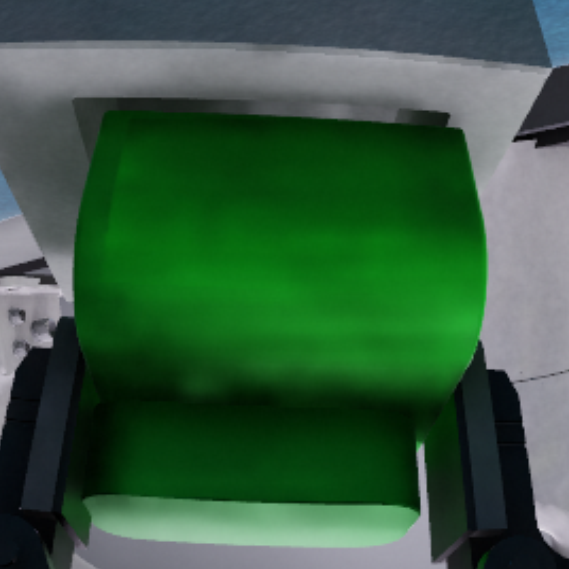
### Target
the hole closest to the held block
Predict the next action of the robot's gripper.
Tilt the held block's tail end 10.9° away from the camera, pivoting on its leading end. Shift the held block 4 mm left. Then guide it straight in.

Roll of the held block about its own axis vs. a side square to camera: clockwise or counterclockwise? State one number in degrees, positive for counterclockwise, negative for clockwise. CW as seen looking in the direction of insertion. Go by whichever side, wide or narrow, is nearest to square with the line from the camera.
-2.2

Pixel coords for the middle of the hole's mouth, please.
(255, 202)

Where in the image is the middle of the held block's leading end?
(276, 234)

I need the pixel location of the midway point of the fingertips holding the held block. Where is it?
(269, 359)

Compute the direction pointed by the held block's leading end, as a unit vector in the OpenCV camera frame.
[0.02, -0.81, 0.59]

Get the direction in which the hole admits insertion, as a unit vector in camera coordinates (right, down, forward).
[0.01, -0.91, 0.42]

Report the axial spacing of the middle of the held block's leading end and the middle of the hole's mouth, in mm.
7 mm

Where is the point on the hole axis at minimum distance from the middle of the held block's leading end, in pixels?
(254, 234)

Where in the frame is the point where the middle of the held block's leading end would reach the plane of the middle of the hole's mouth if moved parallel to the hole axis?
(276, 201)
